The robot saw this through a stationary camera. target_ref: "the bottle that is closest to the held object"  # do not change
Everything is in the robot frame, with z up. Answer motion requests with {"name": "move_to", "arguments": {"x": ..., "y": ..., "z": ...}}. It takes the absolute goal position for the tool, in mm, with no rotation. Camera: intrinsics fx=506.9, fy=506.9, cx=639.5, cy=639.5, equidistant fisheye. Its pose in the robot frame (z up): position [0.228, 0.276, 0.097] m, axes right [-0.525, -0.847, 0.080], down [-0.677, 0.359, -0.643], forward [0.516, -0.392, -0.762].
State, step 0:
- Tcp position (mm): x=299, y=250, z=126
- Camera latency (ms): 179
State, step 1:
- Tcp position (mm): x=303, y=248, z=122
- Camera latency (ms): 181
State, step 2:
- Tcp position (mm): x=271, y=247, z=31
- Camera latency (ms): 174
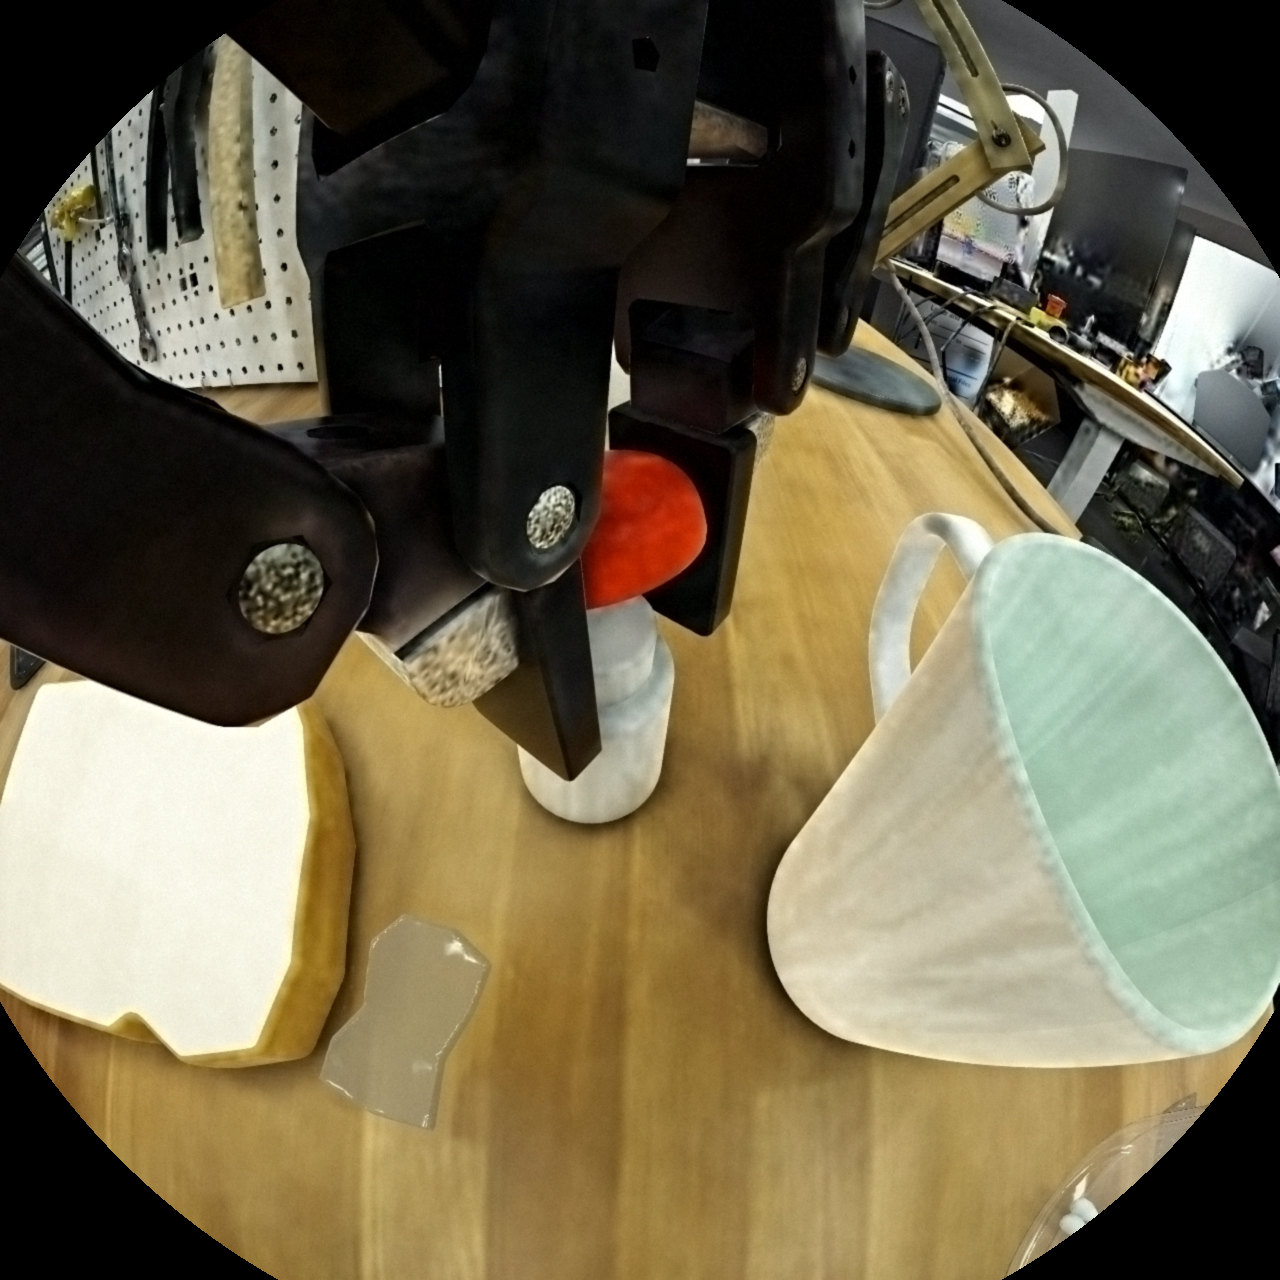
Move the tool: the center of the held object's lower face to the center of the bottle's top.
{"name": "move_to", "arguments": {"x": 274, "y": 246, "z": 14}}
